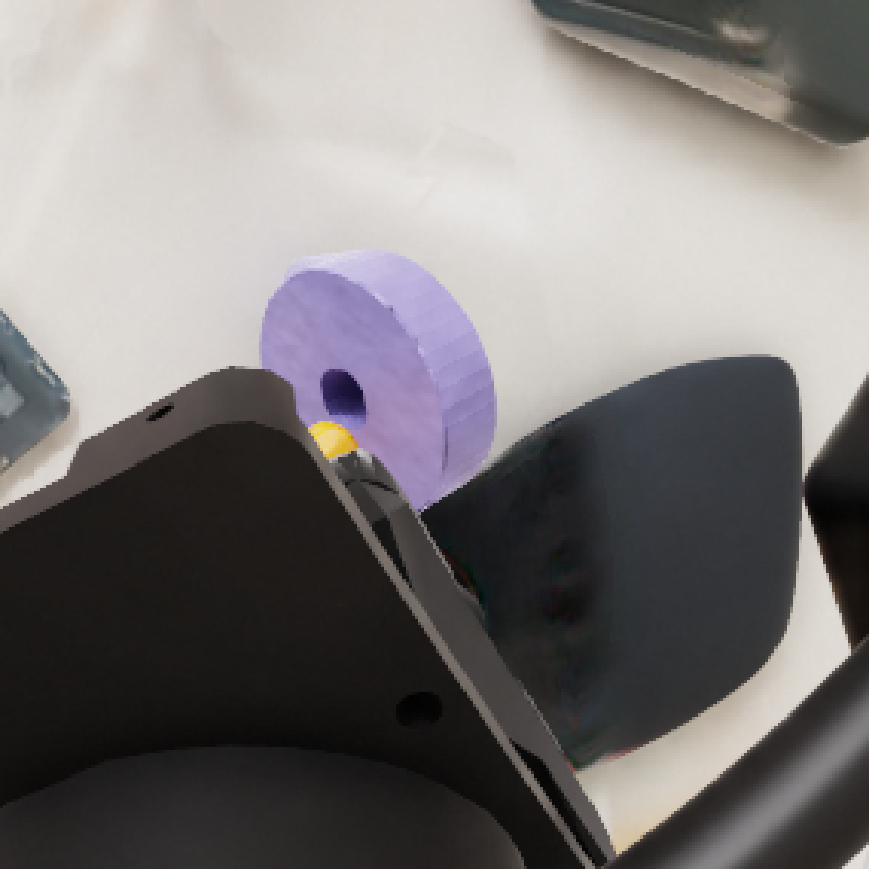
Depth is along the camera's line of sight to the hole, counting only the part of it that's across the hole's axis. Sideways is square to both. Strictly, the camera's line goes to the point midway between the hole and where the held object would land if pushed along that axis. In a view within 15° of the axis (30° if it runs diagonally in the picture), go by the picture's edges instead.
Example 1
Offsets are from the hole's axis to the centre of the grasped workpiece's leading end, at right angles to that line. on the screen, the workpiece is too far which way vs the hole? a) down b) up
a

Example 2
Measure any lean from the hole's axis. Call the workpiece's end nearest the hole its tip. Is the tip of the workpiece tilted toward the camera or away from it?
toward

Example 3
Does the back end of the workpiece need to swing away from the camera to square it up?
No

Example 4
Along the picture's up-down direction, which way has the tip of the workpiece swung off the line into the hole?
Upward
